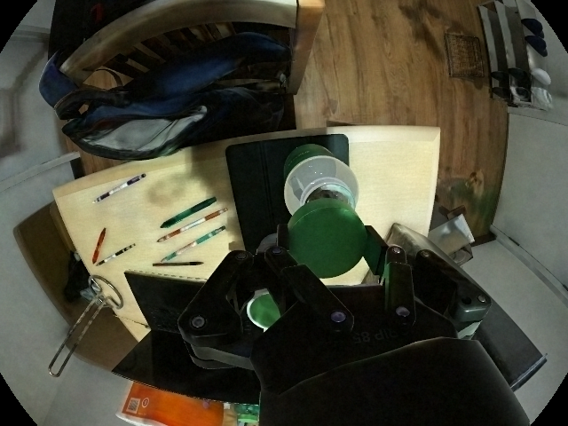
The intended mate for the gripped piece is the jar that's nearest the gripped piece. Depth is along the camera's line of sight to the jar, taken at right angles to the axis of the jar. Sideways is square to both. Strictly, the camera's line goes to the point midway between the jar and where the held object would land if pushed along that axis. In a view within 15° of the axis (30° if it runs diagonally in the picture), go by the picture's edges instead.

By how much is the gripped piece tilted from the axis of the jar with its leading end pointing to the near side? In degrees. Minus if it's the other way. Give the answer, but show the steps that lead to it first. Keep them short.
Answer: If it were straight, the gripped piece would be seen about 33° from end-on
It's seen about 29° from end-on
Its back end leans 33 - 29 = 4° to the near side, so its leading end points to the far side
Answer: -4

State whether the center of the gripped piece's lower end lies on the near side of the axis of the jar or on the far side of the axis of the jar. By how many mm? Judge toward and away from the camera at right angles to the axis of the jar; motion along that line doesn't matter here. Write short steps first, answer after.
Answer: Leading end at (324, 234), jar at (330, 210)
Gap along the axis ≈ 32.8 mm
Pushed straight on, it lands at (318, 216)
Its miss has a component of 1.2 px to the far side
Scale that way ≈ 0.98 px/mm
Offset = 1.2 / 0.98 = 1.2 mm
Answer: Far side, 1.2 mm

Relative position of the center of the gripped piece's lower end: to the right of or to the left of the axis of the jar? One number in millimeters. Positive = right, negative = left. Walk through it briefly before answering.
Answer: Leading end at (324, 234), jar at (330, 210)
Gap along the axis ≈ 32.8 mm
Pushed straight on, it lands at (318, 216)
Its miss has a component of 13.5 px left
Scale that way ≈ 1.1 px/mm
Offset = 13.5 / 1.1 = 12.3 mm
Answer: -12.3
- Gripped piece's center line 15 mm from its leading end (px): (327, 244)
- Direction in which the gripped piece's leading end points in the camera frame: [0.01, -0.37, 0.93]
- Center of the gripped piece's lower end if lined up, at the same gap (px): (338, 227)
